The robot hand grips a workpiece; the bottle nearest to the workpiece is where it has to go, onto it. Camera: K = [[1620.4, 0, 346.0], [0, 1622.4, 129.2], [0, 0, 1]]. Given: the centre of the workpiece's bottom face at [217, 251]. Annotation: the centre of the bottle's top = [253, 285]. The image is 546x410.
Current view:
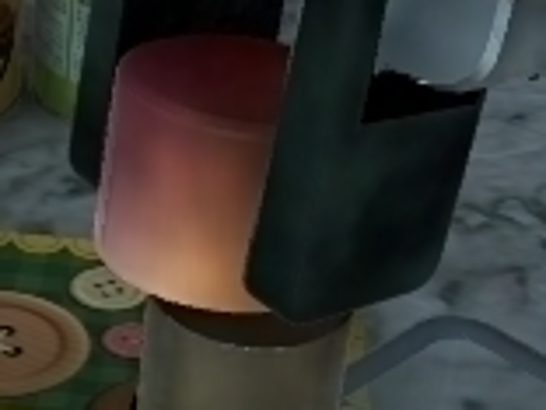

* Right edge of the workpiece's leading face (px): [340, 271]
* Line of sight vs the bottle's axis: 56.4°
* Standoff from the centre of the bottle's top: 2.8 mm
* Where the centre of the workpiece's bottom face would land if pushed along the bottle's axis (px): [215, 274]
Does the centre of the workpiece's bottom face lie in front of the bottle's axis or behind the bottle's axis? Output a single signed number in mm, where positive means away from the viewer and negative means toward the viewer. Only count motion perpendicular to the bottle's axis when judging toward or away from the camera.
1.2
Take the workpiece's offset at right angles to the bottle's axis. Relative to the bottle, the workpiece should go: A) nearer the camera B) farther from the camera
A
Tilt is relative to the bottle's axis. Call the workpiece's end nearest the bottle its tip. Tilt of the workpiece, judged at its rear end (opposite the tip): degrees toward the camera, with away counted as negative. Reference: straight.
-5.4°
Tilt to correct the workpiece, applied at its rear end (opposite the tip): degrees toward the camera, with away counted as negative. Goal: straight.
5.4°
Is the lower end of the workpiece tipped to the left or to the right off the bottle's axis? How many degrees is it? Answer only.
Left, 2.3°
